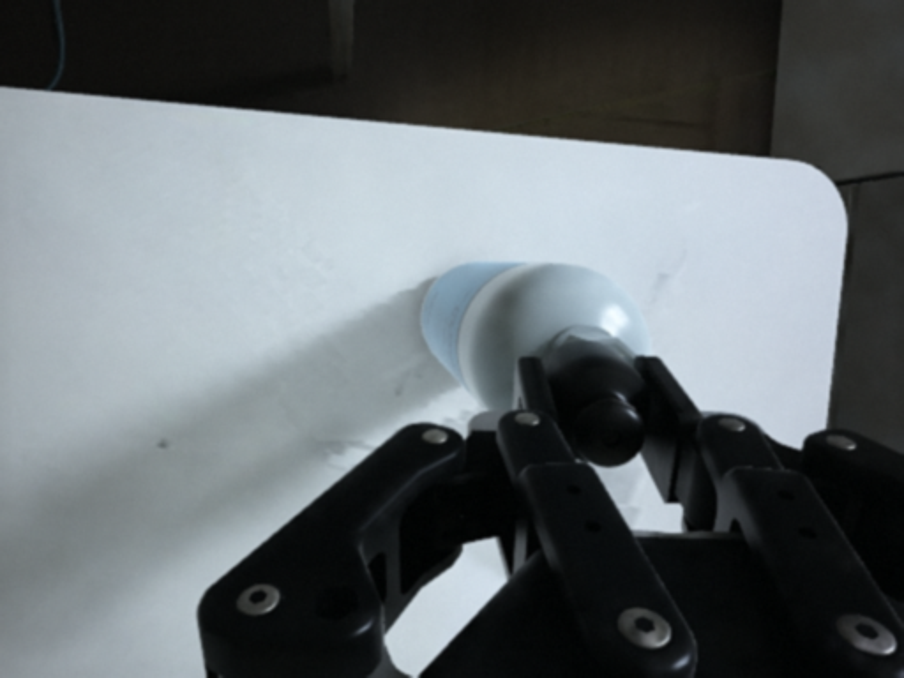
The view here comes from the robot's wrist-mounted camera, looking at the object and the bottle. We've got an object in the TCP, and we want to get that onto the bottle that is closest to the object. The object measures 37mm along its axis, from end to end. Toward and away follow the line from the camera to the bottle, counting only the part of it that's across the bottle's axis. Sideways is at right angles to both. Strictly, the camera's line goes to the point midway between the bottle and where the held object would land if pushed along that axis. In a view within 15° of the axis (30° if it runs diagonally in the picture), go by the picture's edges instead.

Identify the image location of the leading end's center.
(581, 387)

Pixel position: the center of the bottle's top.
(605, 375)

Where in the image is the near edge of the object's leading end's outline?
(537, 365)

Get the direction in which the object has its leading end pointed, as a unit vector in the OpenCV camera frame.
[0.02, -0.23, 0.97]

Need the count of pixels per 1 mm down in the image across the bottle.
3.5

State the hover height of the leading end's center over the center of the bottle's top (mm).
7.0

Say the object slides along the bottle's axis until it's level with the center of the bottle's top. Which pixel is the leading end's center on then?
(572, 383)

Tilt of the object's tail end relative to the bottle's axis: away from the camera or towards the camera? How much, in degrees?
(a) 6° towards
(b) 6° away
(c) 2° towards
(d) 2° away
a

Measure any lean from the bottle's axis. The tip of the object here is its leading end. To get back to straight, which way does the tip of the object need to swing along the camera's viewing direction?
Toward the camera

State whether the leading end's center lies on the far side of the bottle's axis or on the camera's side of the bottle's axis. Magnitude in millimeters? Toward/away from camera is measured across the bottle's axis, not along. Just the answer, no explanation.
7.8 mm to the camera's side

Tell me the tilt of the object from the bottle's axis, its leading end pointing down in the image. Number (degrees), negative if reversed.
-10

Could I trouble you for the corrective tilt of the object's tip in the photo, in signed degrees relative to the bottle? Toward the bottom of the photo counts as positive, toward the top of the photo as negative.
+10°
